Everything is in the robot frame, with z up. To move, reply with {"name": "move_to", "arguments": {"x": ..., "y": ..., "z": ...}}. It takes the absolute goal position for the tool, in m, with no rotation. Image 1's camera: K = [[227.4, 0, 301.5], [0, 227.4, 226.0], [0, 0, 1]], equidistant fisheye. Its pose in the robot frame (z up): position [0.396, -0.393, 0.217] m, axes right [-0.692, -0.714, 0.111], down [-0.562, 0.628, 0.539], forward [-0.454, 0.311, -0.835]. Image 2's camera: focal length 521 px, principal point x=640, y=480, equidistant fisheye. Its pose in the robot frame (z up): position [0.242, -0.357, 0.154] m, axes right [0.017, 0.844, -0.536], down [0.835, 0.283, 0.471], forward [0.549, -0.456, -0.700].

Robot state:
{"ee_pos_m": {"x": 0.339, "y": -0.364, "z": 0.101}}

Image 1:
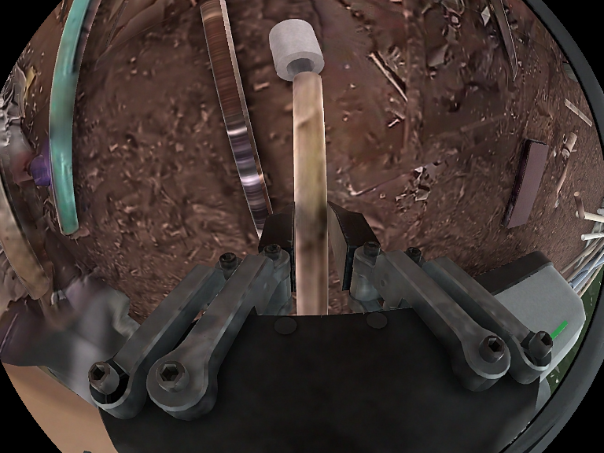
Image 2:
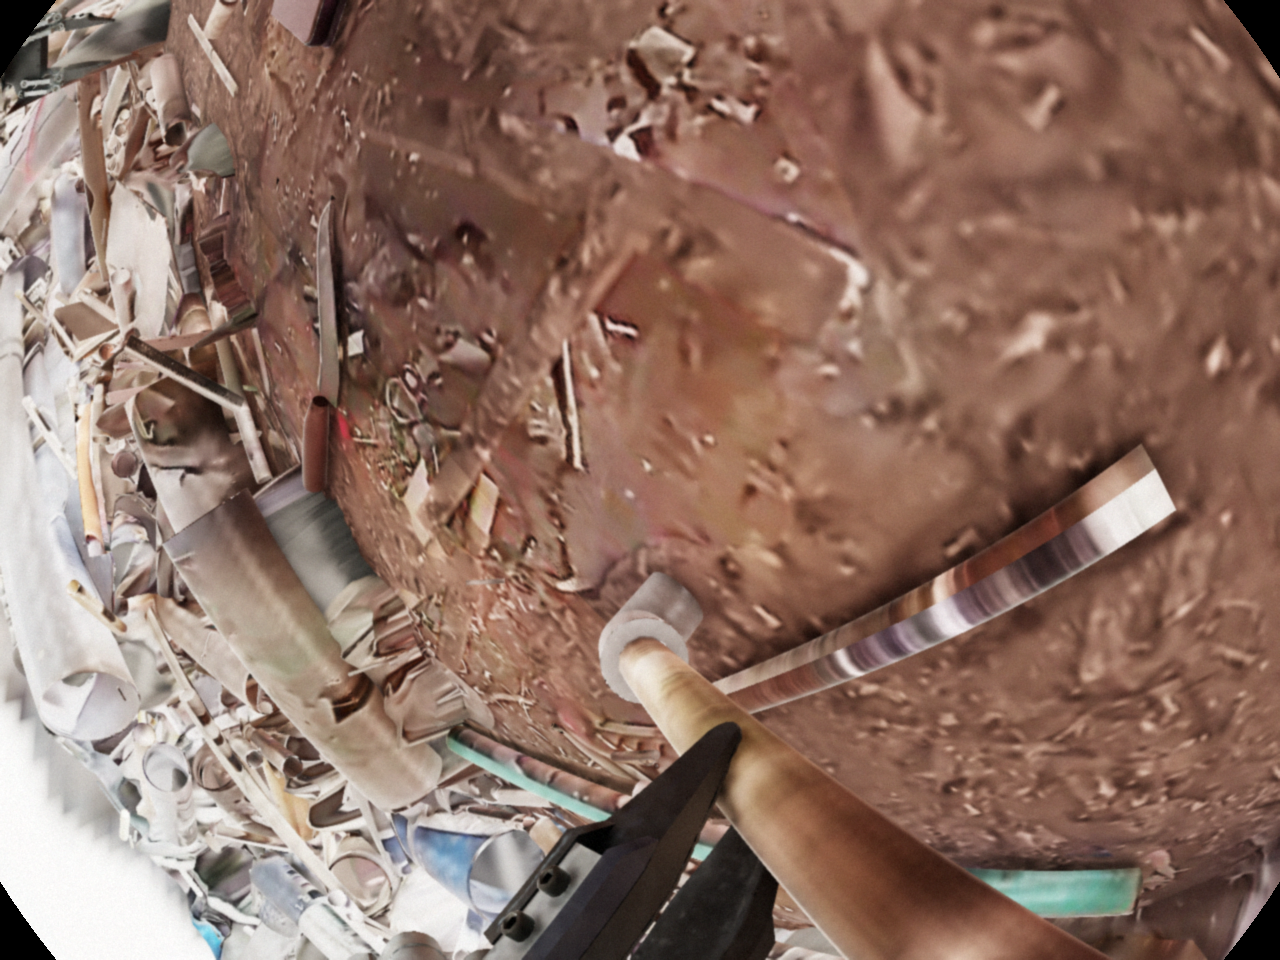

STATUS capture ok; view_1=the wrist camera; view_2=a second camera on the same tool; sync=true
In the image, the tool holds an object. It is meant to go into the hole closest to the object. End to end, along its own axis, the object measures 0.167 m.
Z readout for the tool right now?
0.101
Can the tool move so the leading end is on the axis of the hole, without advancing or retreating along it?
{"name": "move_to", "arguments": {"x": 0.340, "y": -0.362, "z": 0.101}}
